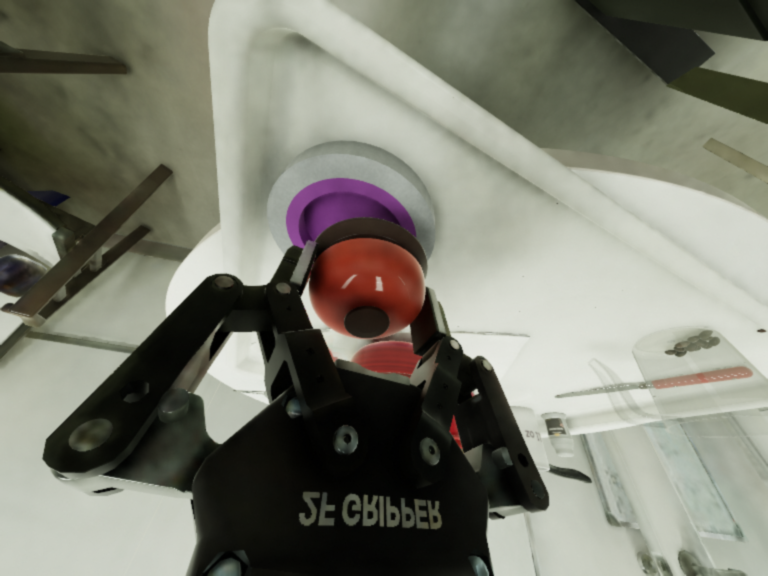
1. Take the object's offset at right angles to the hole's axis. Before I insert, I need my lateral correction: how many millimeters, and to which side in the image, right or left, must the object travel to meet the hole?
14.8 mm, left
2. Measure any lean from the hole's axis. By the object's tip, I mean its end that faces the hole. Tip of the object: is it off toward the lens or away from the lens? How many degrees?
Away from the lens, 7°
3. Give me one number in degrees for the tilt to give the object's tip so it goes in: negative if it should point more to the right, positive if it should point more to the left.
-3°
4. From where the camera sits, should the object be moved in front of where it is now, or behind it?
behind
